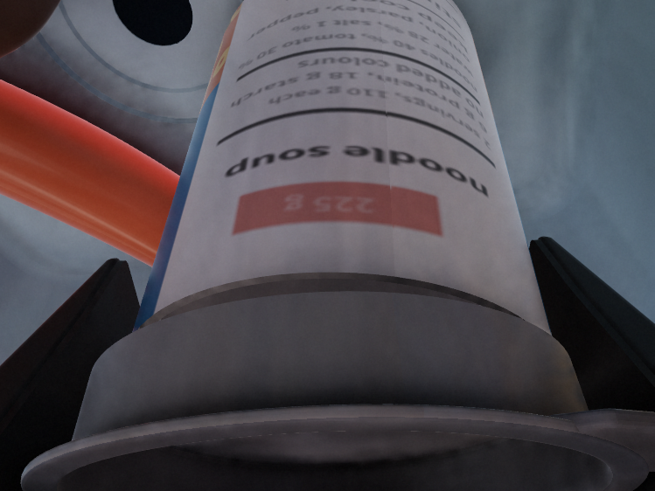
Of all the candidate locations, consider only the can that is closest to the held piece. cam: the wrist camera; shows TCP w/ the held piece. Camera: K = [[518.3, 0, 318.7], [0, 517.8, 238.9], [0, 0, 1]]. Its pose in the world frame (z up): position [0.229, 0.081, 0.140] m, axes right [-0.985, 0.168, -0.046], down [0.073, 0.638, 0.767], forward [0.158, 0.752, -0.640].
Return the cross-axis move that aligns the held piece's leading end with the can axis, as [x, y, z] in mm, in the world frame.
[0.4, 8.9, 0.0]

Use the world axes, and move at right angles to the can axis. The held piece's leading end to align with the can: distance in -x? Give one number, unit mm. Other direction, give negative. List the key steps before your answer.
Move right ≈ 1.0 mm, along [-0.99, 0.16, 0.00]
Move away from the camera ≈ 8.8 mm, along [0.16, 0.99, 0.00]
x: 1.0 × -0.99 + 8.8 × 0.16 = 0.4 mm
Final answer: -0.4

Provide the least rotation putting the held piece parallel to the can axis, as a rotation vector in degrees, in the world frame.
[4, 3, 0]

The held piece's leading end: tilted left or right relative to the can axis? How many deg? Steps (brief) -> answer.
Leading end at (330, 404)
10 mm back along its center line: (333, 488)
If it were straight, that would be at (327, 486)
The difference has a component of 5.5 px right
At about 8.45 px/mm, that's 5.5 / 8.45 = 0.7 mm
Its rear end leans asin(0.7 / 10) = 4° that way, so its leading end points left
Final answer: Left, 4°

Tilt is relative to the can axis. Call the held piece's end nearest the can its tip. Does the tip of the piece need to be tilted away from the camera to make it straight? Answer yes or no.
yes

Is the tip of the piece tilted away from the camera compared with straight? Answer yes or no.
no

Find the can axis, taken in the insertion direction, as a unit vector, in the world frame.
[0.00, 0.00, -1.00]

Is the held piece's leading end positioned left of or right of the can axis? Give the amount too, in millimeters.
Left, 1.0 mm

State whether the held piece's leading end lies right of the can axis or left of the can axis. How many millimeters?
Left, 1.0 mm

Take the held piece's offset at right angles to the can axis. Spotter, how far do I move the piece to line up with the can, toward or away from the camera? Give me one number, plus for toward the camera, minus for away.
-8.8 mm

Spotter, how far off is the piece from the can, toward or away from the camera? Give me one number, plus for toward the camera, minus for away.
+8.8 mm

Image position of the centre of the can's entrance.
(338, 394)

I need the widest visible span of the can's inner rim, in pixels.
419 px

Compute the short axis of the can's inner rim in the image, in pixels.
179 px

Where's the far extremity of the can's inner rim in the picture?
(335, 458)

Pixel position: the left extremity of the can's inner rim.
(140, 386)

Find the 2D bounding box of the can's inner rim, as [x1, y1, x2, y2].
[133, 278, 553, 458]

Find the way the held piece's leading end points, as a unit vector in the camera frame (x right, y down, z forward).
[-0.02, -0.81, 0.59]

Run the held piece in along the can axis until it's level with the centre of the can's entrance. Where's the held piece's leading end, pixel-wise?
(331, 367)

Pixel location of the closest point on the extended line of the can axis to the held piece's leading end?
(337, 429)
